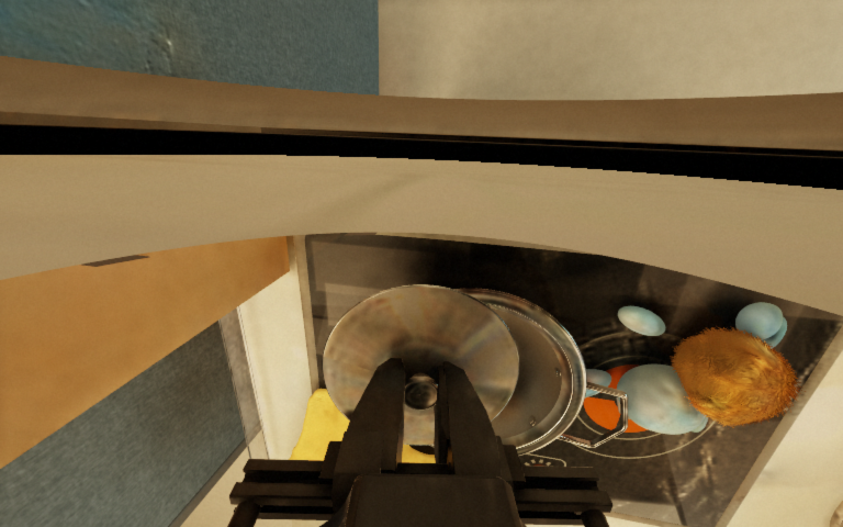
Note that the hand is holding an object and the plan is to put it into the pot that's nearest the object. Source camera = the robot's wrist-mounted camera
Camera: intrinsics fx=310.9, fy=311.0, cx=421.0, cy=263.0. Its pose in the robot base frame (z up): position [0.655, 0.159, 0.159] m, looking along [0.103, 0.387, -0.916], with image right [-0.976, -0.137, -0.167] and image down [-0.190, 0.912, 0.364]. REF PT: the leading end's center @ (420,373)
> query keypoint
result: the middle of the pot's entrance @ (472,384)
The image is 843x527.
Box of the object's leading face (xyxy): [322, 284, 519, 443]
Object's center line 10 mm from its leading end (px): (420,390)
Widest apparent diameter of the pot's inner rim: 185 px
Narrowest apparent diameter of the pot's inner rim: 142 px
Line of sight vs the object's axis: 40.6°
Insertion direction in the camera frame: [0.17, -0.36, 0.92]
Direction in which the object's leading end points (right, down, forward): [0.00, -0.36, 0.93]
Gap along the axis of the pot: 18.3 mm
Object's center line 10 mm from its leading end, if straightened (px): (416,390)
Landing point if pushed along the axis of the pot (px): (427,346)

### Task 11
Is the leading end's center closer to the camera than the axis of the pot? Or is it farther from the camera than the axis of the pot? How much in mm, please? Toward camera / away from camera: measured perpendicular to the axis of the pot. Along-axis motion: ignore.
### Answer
17.6 mm closer

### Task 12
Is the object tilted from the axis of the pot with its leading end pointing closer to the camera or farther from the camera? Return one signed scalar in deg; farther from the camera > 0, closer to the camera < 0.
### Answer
+1.1

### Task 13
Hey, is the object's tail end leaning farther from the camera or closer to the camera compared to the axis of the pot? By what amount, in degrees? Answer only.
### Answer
1.1° closer

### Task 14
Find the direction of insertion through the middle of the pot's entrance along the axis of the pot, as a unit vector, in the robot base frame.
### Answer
[0.00, 0.00, -1.00]

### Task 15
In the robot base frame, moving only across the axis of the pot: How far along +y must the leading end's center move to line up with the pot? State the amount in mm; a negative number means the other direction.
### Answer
+15.8

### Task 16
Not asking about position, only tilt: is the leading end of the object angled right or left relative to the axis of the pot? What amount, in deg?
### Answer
9.7° left

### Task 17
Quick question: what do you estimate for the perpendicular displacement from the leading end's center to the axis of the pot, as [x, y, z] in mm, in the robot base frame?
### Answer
[-25.1, 15.8, 0.0]
